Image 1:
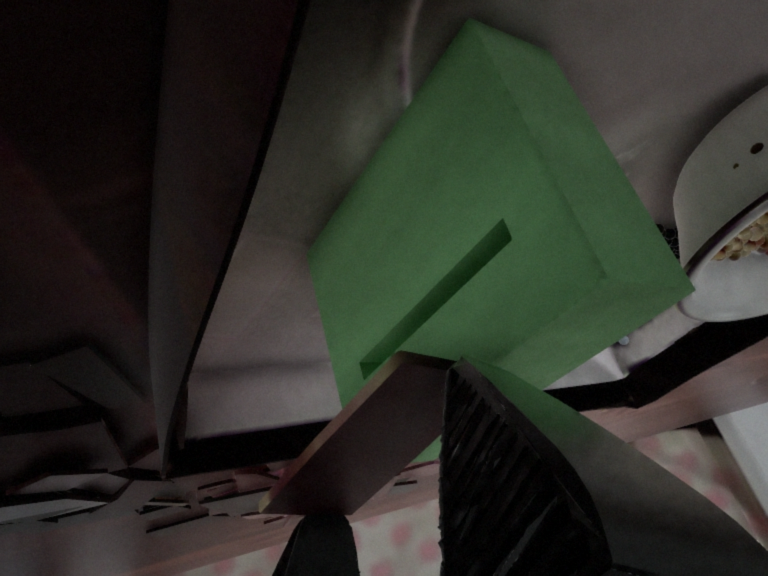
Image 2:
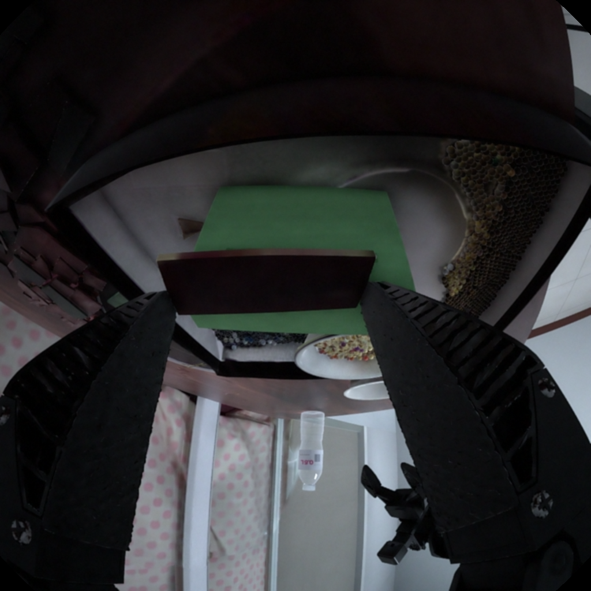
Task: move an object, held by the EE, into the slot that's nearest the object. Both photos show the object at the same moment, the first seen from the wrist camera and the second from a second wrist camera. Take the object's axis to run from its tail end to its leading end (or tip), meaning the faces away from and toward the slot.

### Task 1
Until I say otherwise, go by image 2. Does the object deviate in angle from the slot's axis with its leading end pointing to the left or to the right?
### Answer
Left
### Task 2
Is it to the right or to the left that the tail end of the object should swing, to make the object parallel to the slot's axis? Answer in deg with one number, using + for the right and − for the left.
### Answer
-4
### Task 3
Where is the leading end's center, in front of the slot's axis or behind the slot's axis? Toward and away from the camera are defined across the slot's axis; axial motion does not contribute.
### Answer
In front
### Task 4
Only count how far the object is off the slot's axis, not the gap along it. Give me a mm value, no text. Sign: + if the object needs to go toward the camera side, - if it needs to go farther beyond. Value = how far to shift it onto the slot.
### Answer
-28.8
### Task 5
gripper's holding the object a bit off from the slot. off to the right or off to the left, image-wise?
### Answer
to the left
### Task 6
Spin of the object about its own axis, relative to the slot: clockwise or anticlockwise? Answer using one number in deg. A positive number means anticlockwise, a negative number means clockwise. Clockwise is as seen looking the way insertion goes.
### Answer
+7
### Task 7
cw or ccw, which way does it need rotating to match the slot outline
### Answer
cw
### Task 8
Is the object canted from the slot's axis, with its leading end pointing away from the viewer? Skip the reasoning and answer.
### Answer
No
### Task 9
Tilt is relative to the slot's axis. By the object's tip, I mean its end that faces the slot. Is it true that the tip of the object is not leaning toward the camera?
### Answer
No
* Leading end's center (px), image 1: (416, 452)
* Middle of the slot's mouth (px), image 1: (423, 310)
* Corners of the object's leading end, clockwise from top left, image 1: (350, 505), (498, 372), (502, 383), (351, 515)
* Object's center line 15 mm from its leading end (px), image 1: (356, 447)
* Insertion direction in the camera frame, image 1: [0.83, 0.07, 0.55]
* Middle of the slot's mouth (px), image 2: (301, 254)
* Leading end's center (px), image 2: (266, 310)
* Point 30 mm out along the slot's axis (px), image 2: (302, 191)
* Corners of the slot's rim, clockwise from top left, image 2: (226, 247), (376, 252), (378, 262), (223, 257)
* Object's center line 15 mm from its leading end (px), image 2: (265, 277)
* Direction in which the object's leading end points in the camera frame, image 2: [-0.06, 0.66, 0.75]
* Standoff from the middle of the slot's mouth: 0.0060 m
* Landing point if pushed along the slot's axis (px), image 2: (268, 319)
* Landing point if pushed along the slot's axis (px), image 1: (438, 450)
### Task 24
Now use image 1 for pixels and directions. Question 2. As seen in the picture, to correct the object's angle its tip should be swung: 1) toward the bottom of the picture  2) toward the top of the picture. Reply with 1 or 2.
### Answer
2
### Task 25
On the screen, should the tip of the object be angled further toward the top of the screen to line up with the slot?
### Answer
Yes
